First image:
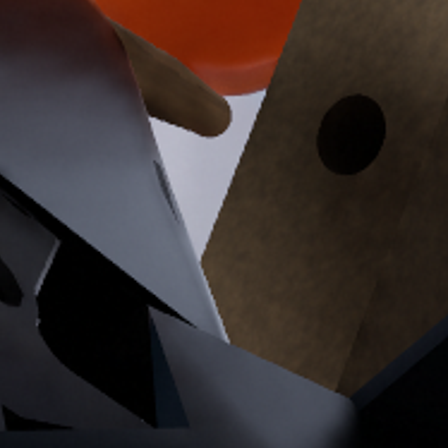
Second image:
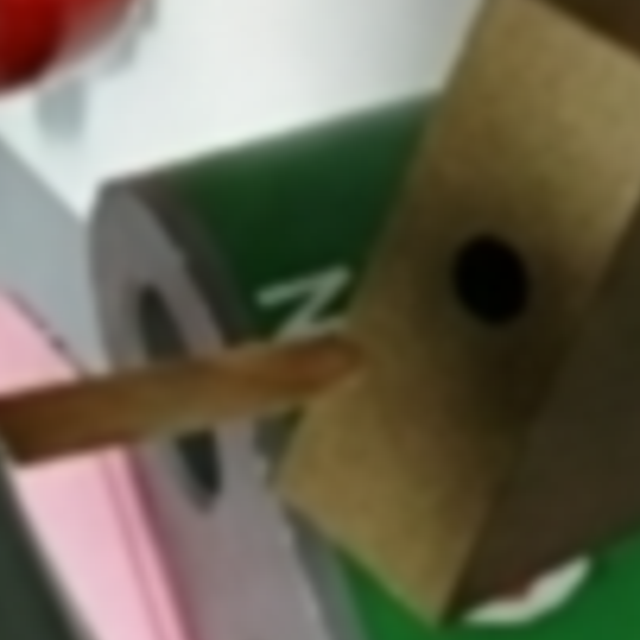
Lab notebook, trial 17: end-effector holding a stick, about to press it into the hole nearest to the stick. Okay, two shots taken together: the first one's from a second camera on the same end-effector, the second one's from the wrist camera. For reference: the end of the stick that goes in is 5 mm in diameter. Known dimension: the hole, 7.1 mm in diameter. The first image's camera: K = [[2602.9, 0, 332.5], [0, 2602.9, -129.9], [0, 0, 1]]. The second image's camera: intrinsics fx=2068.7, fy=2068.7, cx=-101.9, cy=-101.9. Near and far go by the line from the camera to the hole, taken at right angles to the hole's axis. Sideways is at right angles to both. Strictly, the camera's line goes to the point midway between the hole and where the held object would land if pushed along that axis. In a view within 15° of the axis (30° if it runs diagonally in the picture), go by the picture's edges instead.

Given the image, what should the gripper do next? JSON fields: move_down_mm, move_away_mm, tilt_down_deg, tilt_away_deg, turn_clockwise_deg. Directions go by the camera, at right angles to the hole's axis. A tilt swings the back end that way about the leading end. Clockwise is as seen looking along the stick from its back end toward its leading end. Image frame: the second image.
{"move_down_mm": -2.9, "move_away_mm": -2.0, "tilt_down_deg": 3, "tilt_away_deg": 3, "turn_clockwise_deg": 0}
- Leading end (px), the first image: (222, 122)
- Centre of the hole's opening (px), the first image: (351, 134)
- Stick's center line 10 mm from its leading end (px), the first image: (148, 79)
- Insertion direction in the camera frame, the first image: [0.57, 0.33, 0.75]
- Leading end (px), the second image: (357, 359)
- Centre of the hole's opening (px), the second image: (490, 280)
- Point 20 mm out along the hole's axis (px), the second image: (342, 323)
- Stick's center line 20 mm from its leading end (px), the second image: (193, 393)
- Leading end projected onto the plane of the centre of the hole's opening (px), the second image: (482, 320)
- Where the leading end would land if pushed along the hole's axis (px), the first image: (343, 174)
